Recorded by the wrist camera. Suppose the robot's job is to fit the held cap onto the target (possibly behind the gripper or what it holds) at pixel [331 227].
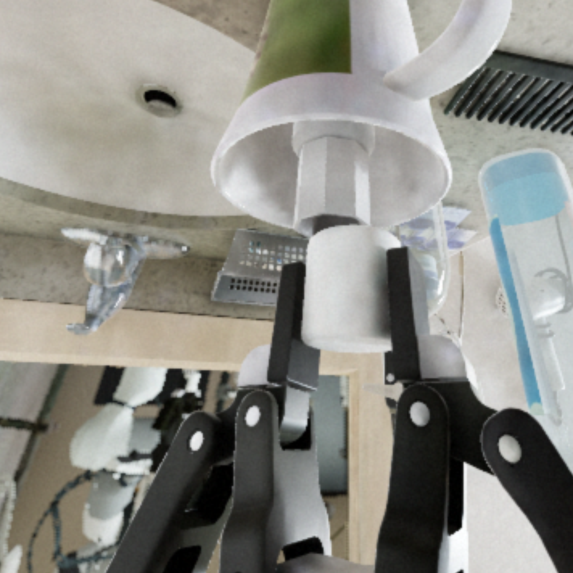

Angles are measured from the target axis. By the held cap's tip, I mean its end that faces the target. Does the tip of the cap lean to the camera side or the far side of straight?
It leans to the far side, by 3°.
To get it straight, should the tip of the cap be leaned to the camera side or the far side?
Lean it 3° to the camera side.
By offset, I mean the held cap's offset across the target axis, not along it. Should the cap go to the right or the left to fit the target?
It should go to the left.
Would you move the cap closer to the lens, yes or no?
Yes
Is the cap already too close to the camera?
No
